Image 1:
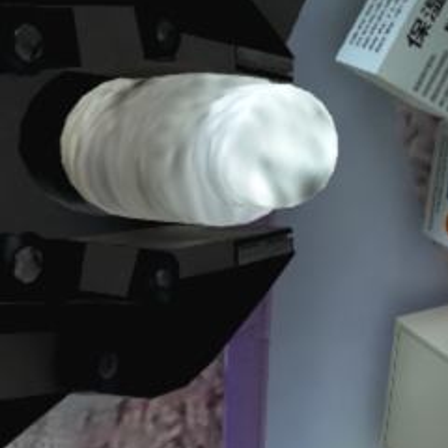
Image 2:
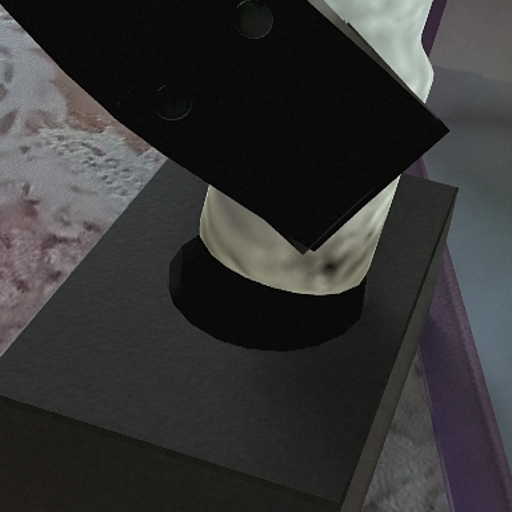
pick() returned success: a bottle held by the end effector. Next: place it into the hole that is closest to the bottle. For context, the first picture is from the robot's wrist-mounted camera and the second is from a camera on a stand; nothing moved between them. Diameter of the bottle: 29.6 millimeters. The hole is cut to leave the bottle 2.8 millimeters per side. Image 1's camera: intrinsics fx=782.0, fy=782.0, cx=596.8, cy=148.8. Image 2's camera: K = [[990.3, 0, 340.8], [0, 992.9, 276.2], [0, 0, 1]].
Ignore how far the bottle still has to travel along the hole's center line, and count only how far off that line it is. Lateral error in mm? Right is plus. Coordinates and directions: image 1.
1 mm
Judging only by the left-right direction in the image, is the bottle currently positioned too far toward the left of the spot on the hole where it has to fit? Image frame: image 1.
No
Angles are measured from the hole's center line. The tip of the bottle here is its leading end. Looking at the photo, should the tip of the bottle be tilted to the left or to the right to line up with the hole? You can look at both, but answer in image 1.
To the right.
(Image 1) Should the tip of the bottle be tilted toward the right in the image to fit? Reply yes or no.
yes
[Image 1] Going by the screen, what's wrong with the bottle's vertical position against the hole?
It's low
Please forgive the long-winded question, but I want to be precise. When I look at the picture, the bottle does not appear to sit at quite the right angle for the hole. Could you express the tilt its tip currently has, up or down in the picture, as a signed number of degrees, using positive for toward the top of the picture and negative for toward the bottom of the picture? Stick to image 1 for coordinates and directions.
-12°
